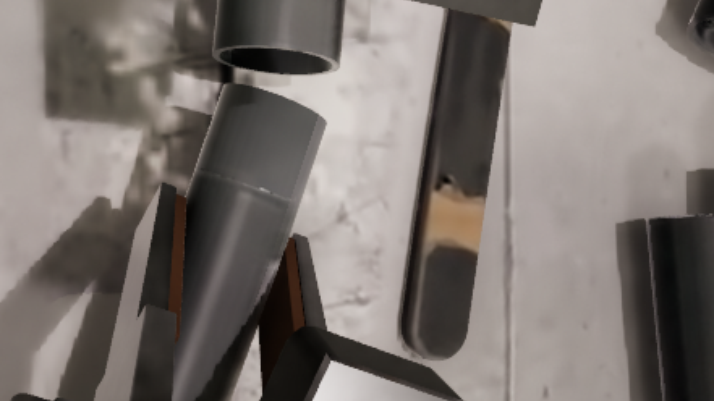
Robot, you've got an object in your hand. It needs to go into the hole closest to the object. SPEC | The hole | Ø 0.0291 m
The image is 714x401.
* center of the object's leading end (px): [275, 105]
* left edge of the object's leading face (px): [223, 86]
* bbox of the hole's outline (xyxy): [219, 46, 332, 72]
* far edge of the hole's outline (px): [274, 71]
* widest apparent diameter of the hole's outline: 114 px
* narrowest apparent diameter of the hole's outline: 24 px
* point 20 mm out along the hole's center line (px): [267, 136]
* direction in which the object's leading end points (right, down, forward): [0.35, -0.93, 0.09]
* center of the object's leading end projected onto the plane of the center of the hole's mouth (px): [280, 51]
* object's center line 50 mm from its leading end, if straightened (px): [253, 310]
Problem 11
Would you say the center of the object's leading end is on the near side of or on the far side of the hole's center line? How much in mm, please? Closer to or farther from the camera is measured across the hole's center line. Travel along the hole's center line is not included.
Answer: near side, 10.8 mm
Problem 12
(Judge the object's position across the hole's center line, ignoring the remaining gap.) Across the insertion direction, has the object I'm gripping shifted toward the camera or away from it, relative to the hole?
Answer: It has shifted toward the camera.
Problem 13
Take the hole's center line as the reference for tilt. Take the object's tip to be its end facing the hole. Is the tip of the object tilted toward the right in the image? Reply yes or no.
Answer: yes
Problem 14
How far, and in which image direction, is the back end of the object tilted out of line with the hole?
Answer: 14° to the left
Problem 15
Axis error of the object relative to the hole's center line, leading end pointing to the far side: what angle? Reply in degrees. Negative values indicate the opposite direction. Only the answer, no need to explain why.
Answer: +3
